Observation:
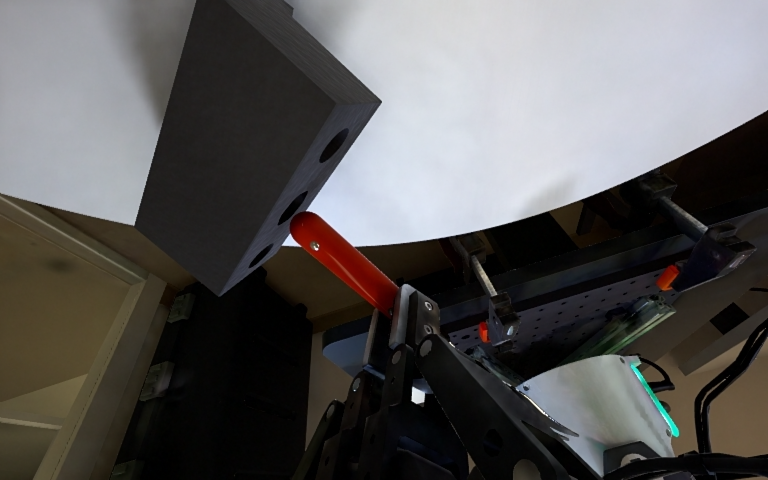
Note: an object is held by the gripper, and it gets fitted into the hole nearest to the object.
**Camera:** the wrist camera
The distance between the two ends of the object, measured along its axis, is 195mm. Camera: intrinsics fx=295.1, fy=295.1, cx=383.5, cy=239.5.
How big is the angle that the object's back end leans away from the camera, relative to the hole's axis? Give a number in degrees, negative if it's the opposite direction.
0
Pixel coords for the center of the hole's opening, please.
[292, 208]
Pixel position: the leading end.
[293, 216]
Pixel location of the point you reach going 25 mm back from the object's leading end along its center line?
[332, 250]
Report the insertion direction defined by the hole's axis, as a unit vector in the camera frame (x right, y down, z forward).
[-0.75, -0.66, -0.08]
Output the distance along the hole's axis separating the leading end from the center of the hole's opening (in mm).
2.8
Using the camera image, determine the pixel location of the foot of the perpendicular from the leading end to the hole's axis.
[297, 212]
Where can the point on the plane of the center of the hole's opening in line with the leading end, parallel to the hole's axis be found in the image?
[289, 213]
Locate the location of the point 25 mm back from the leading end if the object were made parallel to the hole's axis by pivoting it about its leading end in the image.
[331, 250]
